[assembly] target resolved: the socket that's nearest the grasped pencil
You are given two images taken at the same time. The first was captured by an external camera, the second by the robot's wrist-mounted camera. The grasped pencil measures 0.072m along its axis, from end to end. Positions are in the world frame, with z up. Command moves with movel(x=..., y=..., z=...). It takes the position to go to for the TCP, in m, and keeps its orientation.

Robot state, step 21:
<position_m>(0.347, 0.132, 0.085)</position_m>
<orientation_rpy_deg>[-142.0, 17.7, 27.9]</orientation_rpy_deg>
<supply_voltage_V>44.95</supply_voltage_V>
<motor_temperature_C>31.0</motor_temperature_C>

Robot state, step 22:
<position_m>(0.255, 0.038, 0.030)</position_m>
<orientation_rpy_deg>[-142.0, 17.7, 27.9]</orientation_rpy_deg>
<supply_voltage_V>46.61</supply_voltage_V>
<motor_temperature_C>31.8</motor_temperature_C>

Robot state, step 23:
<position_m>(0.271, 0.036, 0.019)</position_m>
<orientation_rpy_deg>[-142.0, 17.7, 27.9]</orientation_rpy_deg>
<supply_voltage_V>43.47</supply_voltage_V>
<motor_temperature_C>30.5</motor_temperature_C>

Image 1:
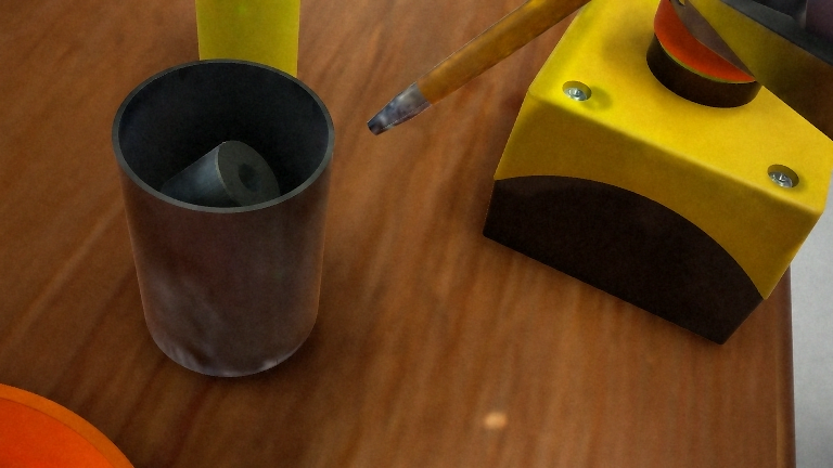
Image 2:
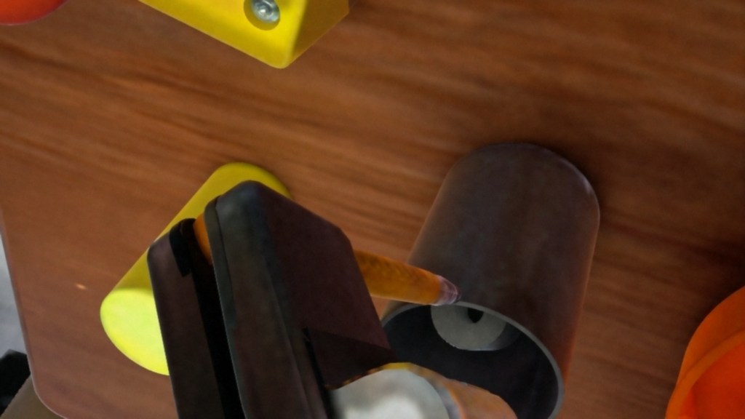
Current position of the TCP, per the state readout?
(0.271, 0.036, 0.019)
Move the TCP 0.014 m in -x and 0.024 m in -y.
movel(x=0.257, y=0.012, z=0.019)
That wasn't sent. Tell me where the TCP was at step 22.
(0.255, 0.038, 0.030)
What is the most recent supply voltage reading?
43.47 V
